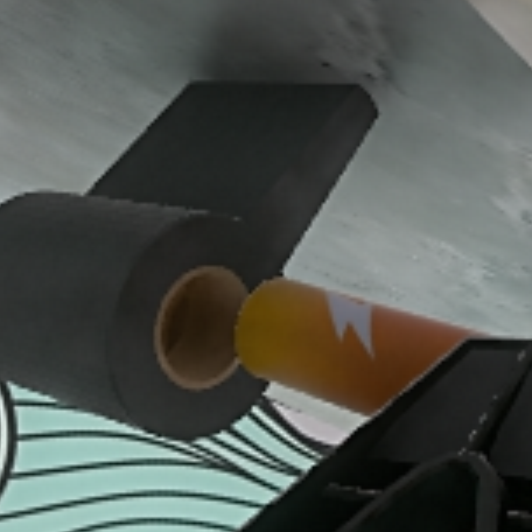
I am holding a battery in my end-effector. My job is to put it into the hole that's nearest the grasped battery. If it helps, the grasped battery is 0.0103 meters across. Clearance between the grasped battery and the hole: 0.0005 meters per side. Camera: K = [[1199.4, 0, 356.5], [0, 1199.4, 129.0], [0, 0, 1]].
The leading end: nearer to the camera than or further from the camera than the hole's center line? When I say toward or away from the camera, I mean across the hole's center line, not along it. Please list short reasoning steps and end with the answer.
Leading end at (269, 325), hole at (205, 327)
Gap along the axis ≈ 6.1 mm
Pushed straight in, it lands at (230, 317)
Its miss has a component of 21.7 px further from the camera
Scale that way ≈ 7.32 px/mm
Offset = 21.7 / 7.32 = 3.0 mm
So: Further
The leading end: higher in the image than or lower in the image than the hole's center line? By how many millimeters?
Higher, 1.6 mm
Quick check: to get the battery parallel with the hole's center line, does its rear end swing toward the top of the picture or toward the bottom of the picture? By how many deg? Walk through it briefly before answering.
Leading end at (269, 325)
20 mm back along its center line: (417, 373)
If it were straight, that would be at (416, 359)
The difference has a component of 13.3 px toward the bottom of the picture
At about 11.27 px/mm, that's 13.3 / 11.27 = 1.2 mm
Its rear end leans asin(1.2 / 20) = 3° that way, so its leading end points toward the top of the picture
So: Up, 3°
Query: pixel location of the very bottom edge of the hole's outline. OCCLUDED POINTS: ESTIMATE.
(191, 381)
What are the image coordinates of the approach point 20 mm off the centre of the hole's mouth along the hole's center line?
(342, 360)
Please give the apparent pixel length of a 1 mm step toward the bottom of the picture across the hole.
9.8
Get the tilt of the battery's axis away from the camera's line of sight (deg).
44°
